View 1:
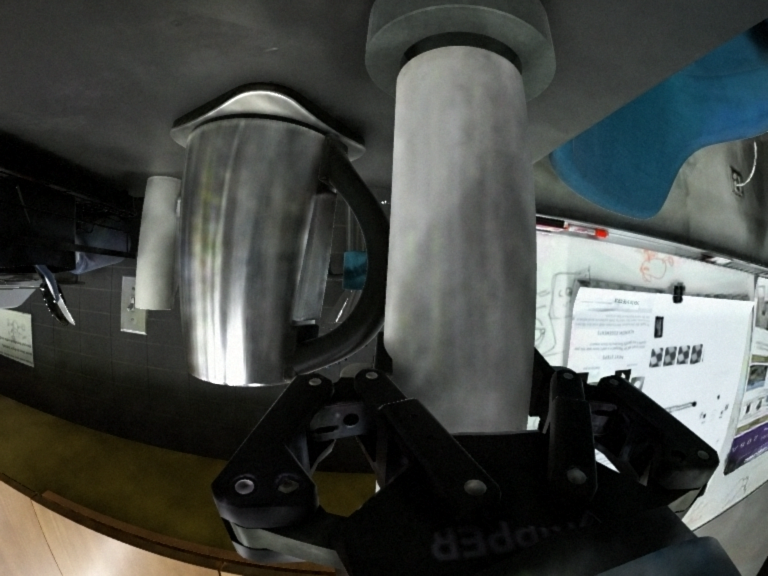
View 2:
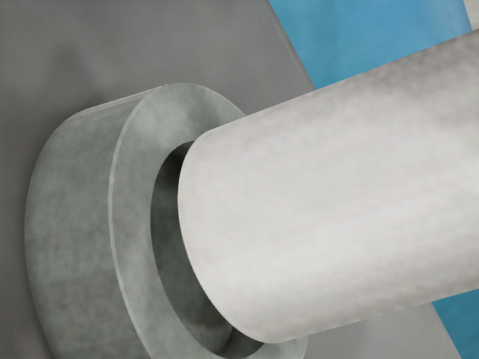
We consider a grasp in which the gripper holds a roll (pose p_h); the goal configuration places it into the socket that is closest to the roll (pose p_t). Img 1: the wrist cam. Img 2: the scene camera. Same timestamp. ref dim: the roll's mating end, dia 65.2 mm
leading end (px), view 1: [459, 86]
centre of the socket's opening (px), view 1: [460, 70]
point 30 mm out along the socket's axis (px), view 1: [461, 117]
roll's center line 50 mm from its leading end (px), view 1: [462, 172]
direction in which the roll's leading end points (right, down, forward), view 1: [0.05, -1.00, 0.08]
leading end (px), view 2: [248, 235]
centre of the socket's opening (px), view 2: [218, 249]
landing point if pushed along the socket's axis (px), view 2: [211, 244]
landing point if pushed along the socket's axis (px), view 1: [459, 66]
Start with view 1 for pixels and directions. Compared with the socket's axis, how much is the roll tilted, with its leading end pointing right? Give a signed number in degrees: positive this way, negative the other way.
-1.6
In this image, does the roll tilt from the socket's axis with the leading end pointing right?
no
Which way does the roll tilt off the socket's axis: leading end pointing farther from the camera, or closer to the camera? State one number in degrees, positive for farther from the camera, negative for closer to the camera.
4.2
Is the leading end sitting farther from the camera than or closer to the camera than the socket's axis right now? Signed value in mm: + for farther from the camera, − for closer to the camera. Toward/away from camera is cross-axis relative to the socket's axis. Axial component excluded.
-3.5
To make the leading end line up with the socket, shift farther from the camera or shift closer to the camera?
farther
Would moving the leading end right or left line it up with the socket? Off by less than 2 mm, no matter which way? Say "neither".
neither
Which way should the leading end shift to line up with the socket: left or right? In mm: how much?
right, 0.8 mm
